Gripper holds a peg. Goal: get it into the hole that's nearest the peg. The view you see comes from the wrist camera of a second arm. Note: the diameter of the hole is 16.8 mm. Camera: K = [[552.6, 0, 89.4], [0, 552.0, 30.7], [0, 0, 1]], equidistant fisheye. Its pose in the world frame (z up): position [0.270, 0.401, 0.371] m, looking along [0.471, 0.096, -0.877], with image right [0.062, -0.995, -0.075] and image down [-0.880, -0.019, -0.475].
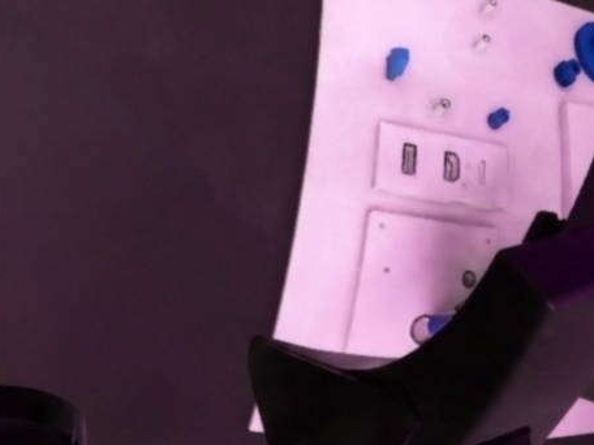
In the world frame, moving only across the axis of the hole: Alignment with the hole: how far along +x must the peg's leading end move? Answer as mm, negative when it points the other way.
-2.7

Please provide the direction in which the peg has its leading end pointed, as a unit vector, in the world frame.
[0.03, 0.03, -1.00]

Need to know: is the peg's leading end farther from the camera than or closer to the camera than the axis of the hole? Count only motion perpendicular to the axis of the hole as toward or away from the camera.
Farther

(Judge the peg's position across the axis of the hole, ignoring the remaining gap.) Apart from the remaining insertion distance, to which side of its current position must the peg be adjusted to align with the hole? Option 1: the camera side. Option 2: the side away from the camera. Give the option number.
1

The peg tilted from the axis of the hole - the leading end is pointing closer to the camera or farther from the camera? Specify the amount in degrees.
Unclear from this view: probably between 20.0 deg closer and 9.0 deg farther. A closer look or another angle would help.

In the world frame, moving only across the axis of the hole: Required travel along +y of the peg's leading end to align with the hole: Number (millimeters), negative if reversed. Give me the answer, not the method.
8.0

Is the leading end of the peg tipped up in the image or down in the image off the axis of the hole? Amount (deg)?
Hard to tell from this view: somewhere between 6.0 deg up and 23.0 deg down. I'd look again from closer, or from another side.

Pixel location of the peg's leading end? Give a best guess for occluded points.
(436, 324)

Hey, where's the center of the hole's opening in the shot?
(424, 329)

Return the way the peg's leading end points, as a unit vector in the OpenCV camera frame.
[0.04, 0.45, 0.89]

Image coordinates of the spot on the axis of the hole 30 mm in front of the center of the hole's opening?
(446, 329)

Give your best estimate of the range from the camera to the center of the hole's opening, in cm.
40.7 cm

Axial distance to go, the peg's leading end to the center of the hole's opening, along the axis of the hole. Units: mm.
3.5 mm

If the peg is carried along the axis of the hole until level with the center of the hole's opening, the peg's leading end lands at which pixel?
(434, 324)

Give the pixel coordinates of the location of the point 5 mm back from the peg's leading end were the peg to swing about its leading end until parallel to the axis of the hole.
(440, 324)

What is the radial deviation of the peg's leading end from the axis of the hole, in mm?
8.4
